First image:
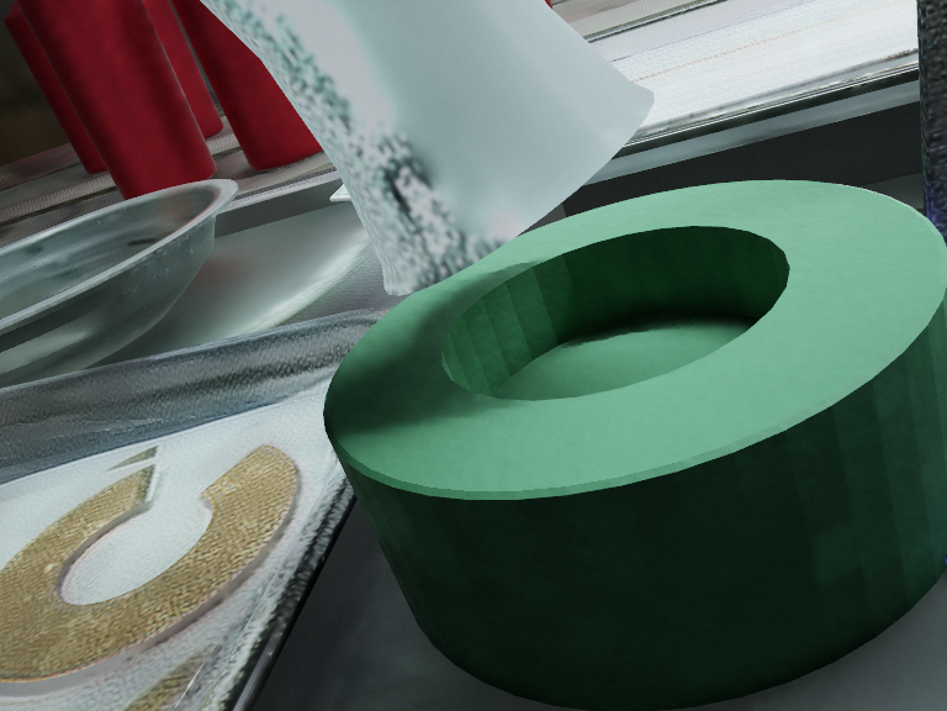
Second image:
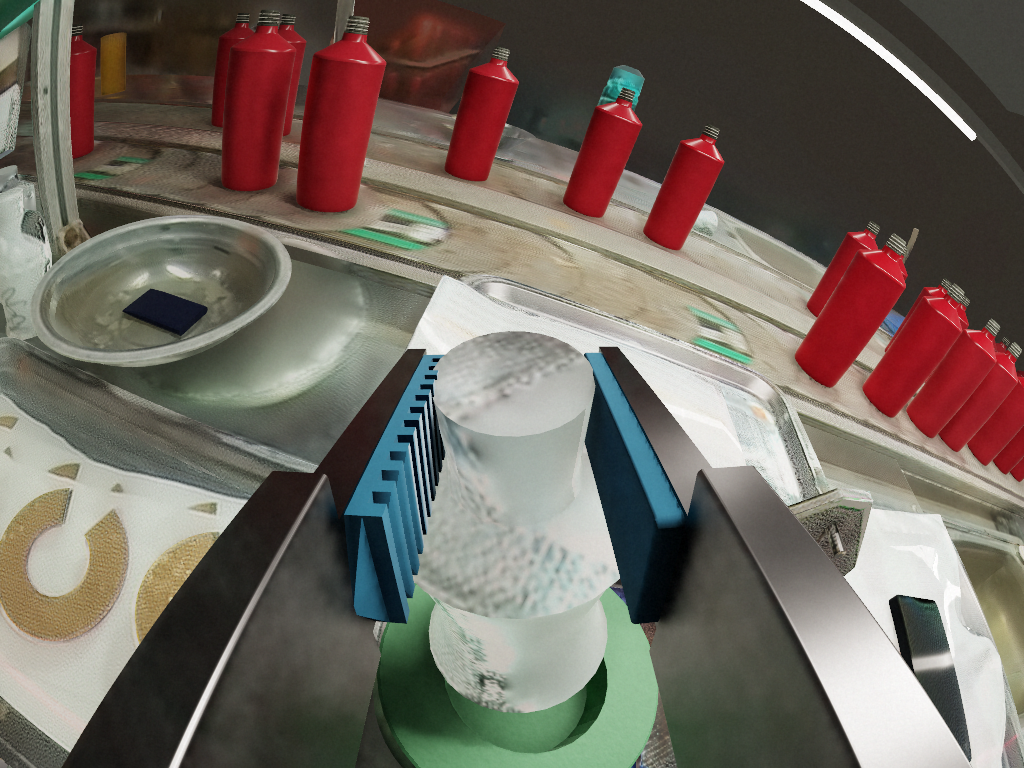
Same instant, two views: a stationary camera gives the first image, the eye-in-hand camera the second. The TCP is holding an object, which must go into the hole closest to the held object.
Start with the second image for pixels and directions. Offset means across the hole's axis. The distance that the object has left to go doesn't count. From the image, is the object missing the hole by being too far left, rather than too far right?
Yes
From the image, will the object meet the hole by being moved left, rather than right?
No
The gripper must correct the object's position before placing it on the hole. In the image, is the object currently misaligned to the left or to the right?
To the left
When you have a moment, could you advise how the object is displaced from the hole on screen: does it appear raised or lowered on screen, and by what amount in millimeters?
Raised, 9.5 mm
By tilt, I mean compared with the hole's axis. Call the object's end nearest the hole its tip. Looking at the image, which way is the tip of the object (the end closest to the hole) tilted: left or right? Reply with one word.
right
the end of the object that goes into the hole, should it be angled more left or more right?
left
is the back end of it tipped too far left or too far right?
left
